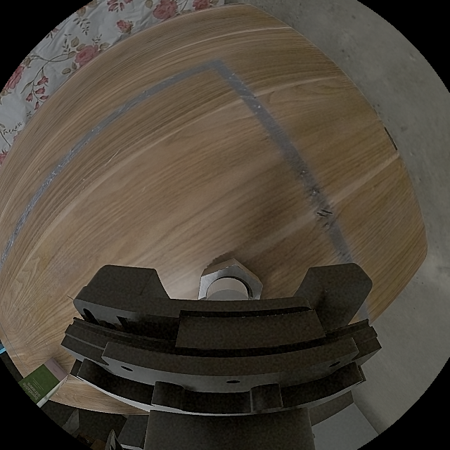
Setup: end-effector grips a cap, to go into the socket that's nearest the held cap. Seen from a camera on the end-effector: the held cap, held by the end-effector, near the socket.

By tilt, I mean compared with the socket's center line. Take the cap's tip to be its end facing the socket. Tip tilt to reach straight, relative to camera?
13° away from the camera.

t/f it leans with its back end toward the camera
false

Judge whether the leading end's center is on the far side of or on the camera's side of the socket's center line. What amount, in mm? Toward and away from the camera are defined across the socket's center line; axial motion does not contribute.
camera's side, 5.8 mm

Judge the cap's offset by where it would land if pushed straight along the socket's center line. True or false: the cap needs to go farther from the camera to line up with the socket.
True

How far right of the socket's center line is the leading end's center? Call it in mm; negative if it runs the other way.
-1.8

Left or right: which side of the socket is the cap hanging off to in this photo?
left

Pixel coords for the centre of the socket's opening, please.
(229, 298)

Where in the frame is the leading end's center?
(227, 294)

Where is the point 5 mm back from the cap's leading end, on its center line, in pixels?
(227, 297)

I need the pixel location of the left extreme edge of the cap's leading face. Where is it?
(207, 295)

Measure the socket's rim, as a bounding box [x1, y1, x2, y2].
[207, 277, 250, 316]

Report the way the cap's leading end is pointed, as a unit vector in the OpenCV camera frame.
[-0.01, -0.22, 0.98]

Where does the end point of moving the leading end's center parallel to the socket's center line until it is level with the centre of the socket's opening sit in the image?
(227, 292)
